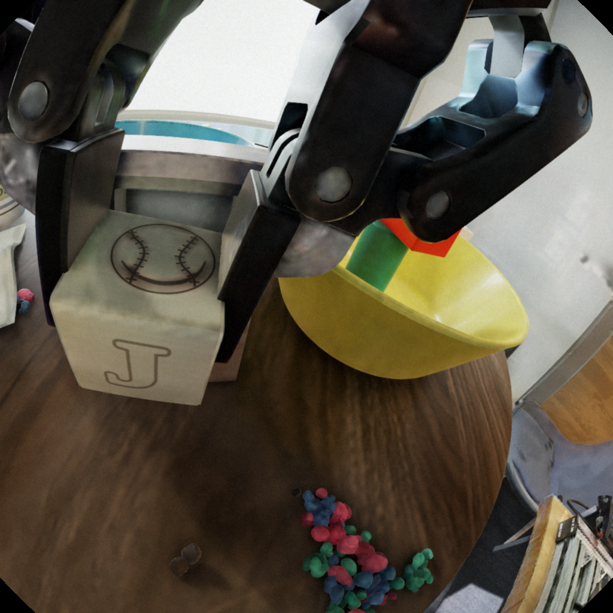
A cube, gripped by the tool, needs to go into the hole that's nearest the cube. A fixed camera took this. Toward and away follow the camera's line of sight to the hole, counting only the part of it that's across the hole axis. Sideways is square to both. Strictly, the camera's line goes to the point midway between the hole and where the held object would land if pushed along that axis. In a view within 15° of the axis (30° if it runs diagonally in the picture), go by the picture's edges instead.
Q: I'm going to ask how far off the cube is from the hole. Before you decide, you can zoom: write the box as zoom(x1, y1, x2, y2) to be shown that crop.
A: zoom(20, 140, 300, 420)
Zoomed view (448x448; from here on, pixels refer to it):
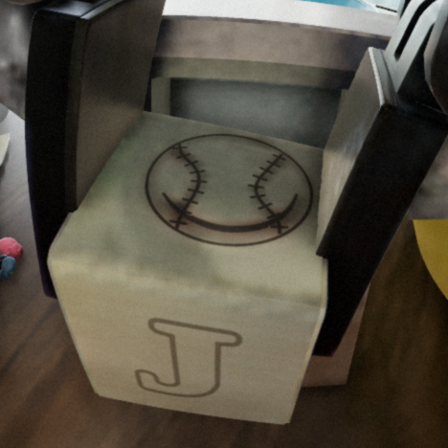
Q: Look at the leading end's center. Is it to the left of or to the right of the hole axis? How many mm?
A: 3.5 mm left
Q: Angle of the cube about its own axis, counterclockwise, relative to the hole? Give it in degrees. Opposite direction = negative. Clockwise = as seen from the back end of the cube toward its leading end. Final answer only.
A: -6
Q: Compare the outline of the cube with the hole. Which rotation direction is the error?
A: Clockwise
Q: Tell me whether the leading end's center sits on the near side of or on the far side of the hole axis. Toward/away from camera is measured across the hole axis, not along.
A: Far side
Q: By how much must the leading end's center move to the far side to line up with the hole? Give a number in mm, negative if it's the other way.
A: -3.2
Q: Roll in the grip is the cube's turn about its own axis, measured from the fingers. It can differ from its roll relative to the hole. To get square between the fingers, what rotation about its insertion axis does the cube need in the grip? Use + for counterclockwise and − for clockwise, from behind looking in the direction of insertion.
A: -3°
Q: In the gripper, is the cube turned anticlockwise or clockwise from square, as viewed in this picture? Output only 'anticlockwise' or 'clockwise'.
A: anticlockwise
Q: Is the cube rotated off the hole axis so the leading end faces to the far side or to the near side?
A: Near side
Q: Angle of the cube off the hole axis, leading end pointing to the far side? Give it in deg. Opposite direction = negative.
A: -4
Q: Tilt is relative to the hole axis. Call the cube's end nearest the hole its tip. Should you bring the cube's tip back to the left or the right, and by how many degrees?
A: The left, 7°
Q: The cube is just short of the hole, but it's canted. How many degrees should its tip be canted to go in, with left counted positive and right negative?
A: +7°
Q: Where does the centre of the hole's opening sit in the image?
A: (247, 172)
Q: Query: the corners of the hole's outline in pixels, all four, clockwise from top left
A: (151, 77), (359, 90), (327, 247), (162, 245)
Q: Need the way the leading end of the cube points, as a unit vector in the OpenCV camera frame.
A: [-0.18, -0.72, 0.66]
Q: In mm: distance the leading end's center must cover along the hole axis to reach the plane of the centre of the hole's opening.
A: 5.1 mm
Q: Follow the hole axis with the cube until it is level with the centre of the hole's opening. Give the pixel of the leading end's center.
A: (225, 186)
